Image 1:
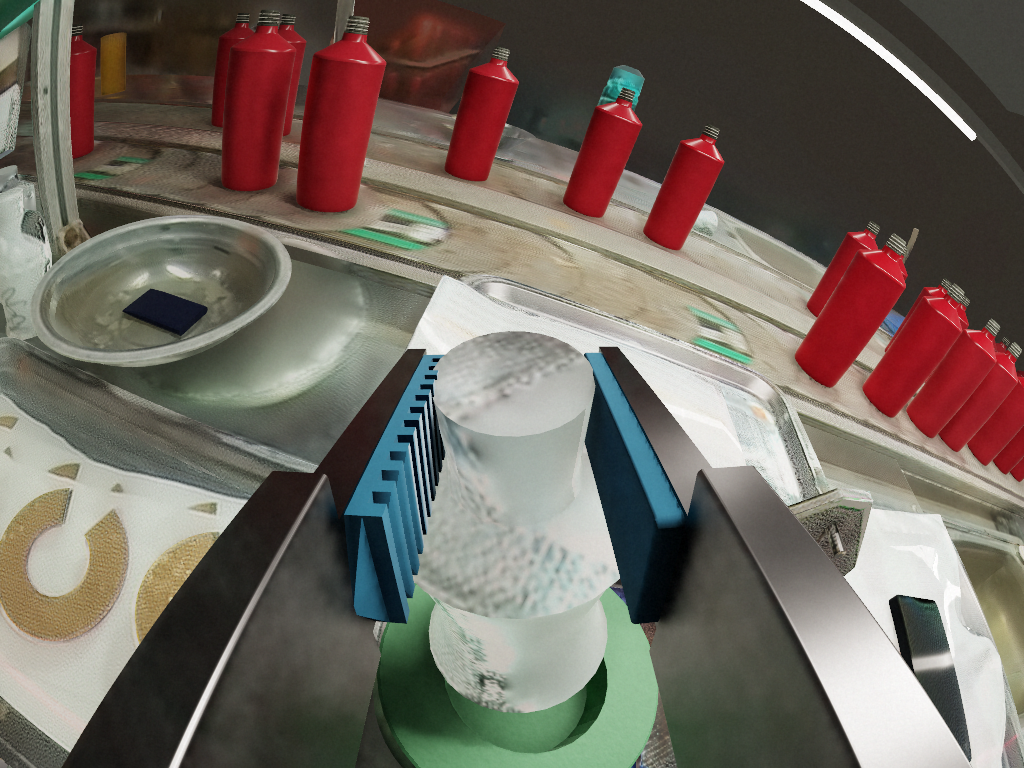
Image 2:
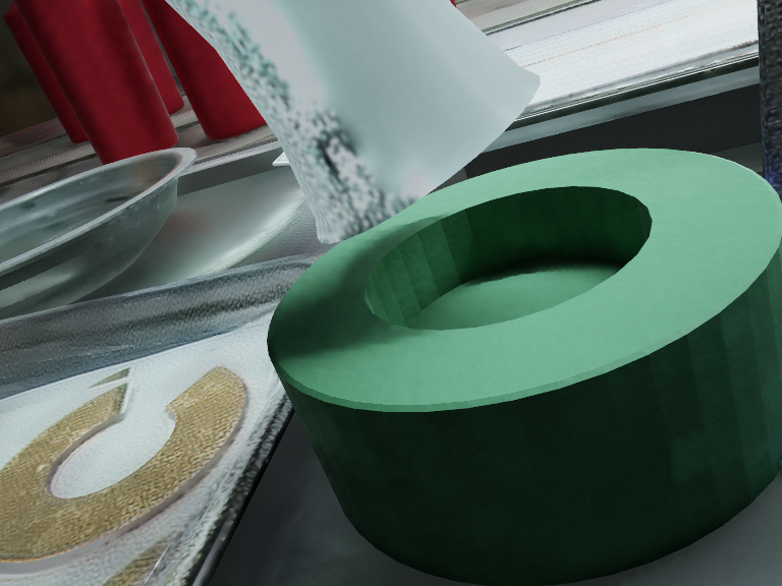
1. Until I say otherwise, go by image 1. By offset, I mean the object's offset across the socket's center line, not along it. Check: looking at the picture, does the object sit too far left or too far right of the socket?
Too far left
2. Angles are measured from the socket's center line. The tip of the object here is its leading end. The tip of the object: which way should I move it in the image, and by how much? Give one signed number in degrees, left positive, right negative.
18°
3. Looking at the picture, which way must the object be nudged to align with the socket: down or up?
Down
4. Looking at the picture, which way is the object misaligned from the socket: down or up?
Up
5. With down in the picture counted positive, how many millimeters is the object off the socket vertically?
-9 mm
